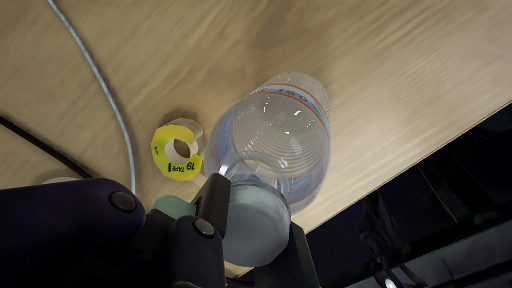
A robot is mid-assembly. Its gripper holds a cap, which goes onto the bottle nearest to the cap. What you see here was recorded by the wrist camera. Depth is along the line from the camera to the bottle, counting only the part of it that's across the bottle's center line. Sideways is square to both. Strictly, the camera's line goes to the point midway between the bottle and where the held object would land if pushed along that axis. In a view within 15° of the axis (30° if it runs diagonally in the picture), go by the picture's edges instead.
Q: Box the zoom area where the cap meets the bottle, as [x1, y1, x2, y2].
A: [170, 140, 310, 280]
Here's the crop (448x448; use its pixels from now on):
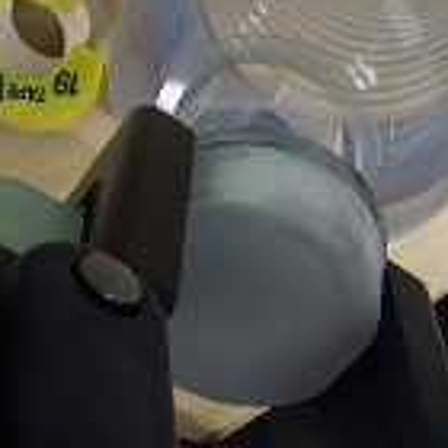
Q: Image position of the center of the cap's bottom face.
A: x=255, y=235
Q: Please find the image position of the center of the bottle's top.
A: x=243, y=183
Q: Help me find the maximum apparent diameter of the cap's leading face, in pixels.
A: 261 px
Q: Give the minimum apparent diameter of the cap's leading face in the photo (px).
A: 207 px
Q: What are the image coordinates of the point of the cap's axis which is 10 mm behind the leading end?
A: x=245, y=296
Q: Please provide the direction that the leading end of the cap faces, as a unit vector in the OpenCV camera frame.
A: [0.09, -0.45, 0.89]
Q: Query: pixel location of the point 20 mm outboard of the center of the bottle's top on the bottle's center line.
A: x=201, y=265
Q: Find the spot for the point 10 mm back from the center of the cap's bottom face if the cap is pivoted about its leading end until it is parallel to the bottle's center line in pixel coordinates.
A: x=234, y=281
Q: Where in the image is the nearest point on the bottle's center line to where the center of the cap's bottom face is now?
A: x=219, y=230
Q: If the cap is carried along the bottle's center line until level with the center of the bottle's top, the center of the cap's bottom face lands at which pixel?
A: x=277, y=187
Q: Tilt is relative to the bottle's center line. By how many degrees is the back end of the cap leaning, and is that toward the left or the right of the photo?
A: 9°, toward the right.
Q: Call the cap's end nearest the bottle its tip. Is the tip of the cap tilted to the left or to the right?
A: The tip is tilted to the left.
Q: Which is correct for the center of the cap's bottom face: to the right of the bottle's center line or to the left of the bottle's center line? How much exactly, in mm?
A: Right, 3.9 mm
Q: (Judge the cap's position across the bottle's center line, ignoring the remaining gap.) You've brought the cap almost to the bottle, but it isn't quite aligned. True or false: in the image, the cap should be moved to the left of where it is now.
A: True
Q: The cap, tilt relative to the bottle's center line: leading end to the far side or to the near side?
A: Near side
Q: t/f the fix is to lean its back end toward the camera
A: true
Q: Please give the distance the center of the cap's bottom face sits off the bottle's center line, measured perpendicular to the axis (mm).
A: 4.2 mm
